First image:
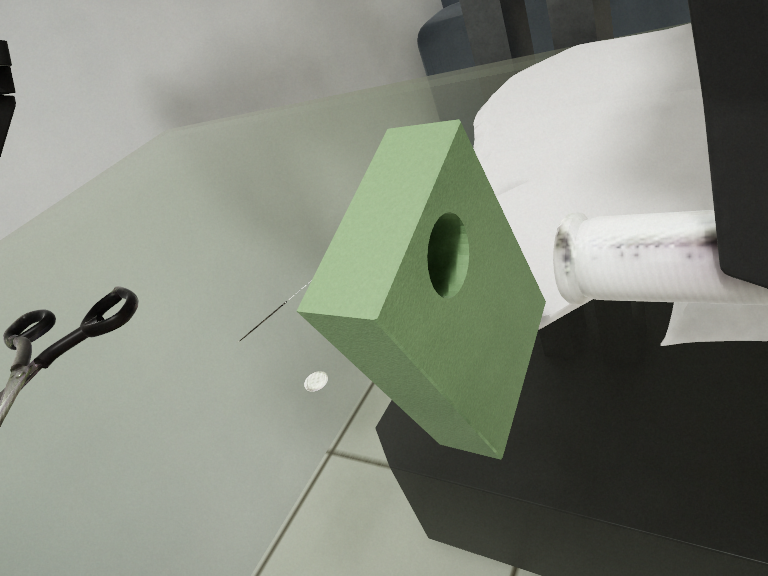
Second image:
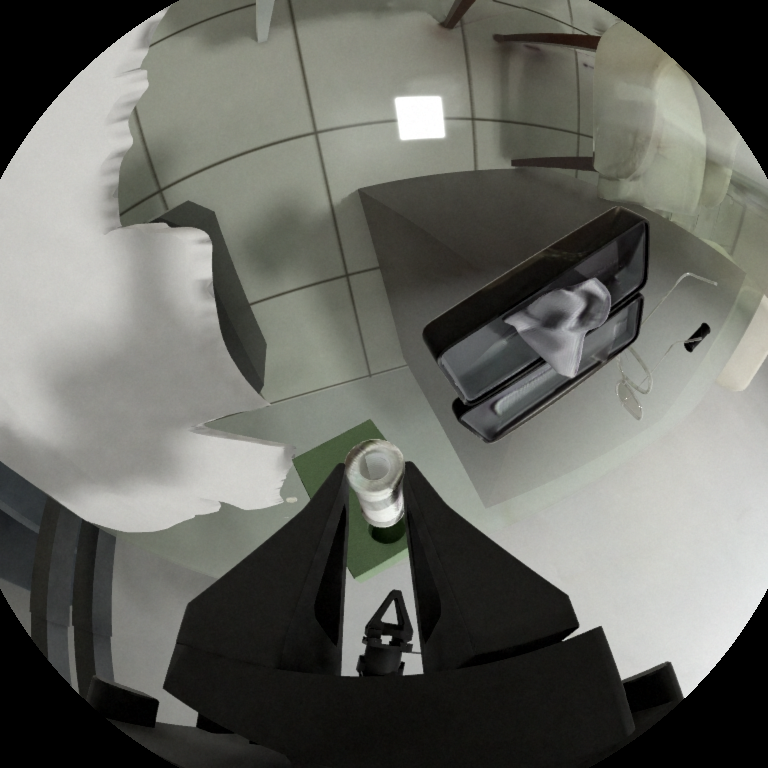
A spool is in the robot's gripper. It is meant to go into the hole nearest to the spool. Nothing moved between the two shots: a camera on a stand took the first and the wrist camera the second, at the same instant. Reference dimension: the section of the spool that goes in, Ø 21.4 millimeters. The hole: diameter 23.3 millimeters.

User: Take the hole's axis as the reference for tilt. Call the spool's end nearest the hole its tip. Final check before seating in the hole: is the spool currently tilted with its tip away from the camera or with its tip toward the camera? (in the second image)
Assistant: It is tilted with its tip 4° away from the camera.
